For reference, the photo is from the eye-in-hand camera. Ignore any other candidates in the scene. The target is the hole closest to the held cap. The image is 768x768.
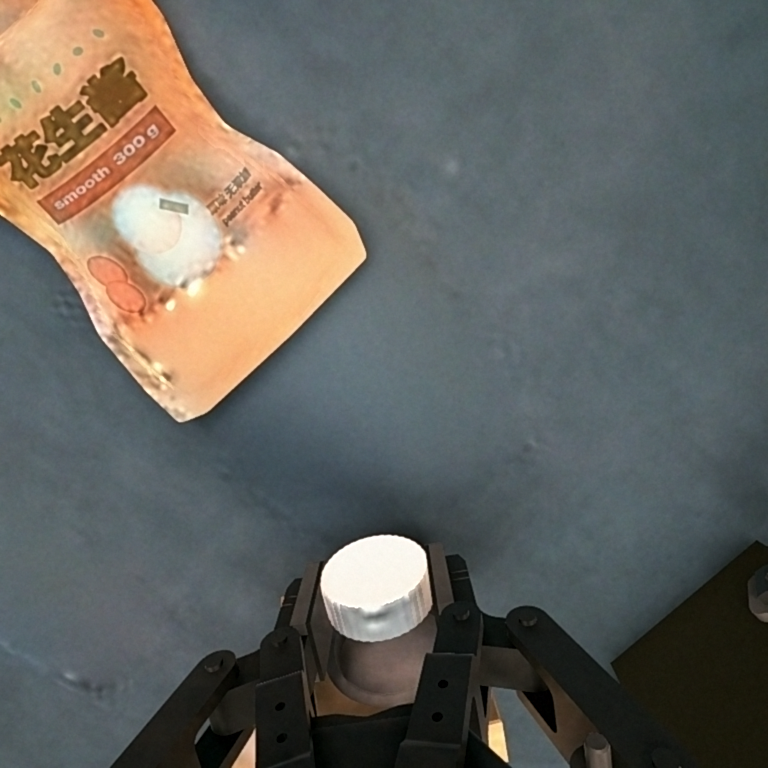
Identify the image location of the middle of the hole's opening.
(390, 637)
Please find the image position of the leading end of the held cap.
(381, 599)
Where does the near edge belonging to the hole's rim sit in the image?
(405, 690)
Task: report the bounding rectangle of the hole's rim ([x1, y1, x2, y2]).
[334, 591, 447, 694]
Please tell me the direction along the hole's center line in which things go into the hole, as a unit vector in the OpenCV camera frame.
[0.19, 0.87, 0.45]
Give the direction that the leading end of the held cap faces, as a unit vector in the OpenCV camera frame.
[0.18, 0.93, 0.32]
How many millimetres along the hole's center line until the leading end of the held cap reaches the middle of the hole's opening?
17 mm
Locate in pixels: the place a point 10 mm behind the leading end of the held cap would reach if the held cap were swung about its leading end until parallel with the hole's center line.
(375, 579)
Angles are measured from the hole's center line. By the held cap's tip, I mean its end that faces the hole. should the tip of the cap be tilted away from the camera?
yes
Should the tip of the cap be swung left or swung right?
It should be swung right.
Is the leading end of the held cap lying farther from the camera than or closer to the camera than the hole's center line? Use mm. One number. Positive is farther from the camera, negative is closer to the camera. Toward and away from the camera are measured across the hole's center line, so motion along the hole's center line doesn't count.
+3
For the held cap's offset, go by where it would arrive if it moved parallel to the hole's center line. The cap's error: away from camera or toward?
Away from the camera.
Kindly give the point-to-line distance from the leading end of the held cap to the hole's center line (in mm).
3 mm
